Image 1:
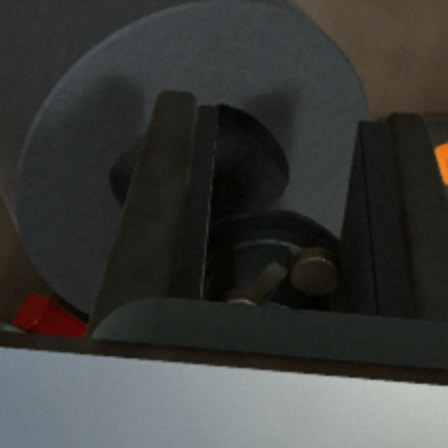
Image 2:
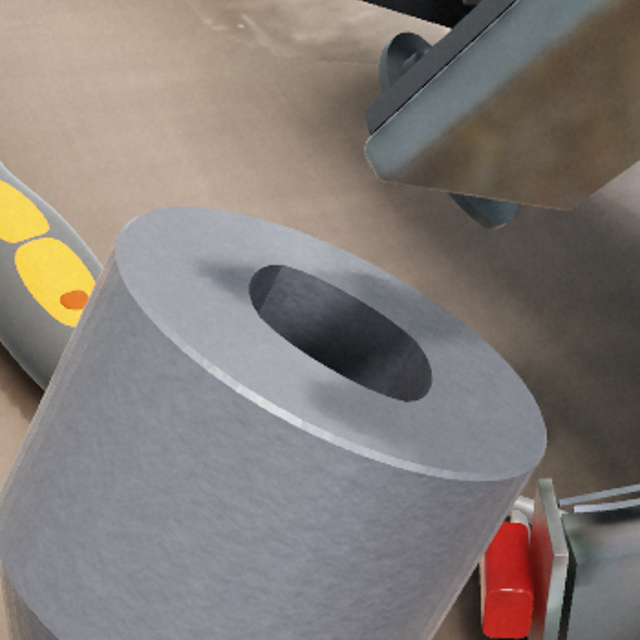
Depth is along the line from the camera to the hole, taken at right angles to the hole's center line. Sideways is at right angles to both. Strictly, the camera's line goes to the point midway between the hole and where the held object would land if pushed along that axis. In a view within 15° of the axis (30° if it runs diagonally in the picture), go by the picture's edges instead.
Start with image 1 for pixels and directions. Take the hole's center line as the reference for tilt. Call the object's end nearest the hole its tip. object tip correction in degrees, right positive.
-23.5
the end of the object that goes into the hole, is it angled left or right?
right
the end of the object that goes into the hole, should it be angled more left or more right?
left
